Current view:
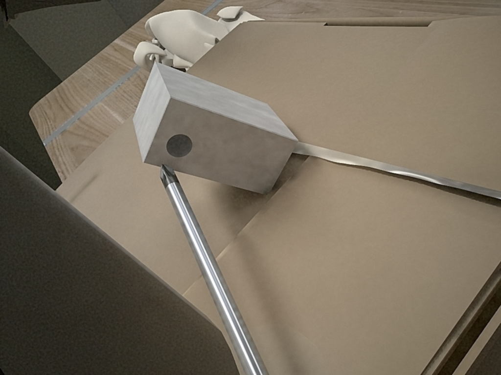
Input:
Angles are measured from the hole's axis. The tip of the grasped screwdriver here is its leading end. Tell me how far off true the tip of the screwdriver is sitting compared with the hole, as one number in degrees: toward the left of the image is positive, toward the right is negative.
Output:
4°
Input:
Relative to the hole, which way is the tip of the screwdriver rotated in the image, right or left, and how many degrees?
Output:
Left, 4 degrees
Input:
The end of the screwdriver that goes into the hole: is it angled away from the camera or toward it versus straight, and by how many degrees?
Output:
Toward the camera, 12°
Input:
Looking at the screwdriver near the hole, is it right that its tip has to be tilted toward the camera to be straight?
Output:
No
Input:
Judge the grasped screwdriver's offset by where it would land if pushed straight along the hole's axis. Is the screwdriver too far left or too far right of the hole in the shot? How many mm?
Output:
Left, 8.7 mm
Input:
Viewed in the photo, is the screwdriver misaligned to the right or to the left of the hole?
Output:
Left
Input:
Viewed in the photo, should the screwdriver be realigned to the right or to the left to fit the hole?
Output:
Right
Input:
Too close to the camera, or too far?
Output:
Too far.
